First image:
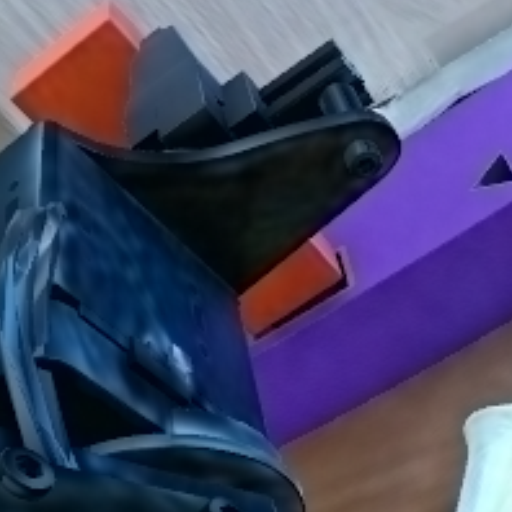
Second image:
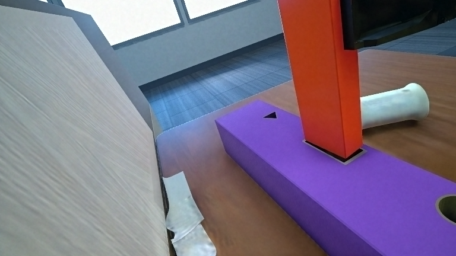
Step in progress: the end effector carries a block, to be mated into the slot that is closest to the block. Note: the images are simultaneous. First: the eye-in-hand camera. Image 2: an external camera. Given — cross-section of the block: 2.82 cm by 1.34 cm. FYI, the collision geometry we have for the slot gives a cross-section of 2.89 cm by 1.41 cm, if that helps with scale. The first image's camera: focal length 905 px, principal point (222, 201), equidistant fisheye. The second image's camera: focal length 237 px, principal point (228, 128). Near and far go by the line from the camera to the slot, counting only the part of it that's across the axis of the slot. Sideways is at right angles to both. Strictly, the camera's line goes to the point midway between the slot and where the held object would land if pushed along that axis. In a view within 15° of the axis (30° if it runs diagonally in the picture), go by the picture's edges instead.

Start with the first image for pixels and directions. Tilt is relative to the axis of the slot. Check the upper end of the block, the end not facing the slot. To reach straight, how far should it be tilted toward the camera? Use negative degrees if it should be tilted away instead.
3°
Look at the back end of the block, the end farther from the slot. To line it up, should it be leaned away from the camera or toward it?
Toward it
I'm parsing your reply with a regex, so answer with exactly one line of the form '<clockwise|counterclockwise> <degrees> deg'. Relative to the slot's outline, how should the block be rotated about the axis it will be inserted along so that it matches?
clockwise 3 deg
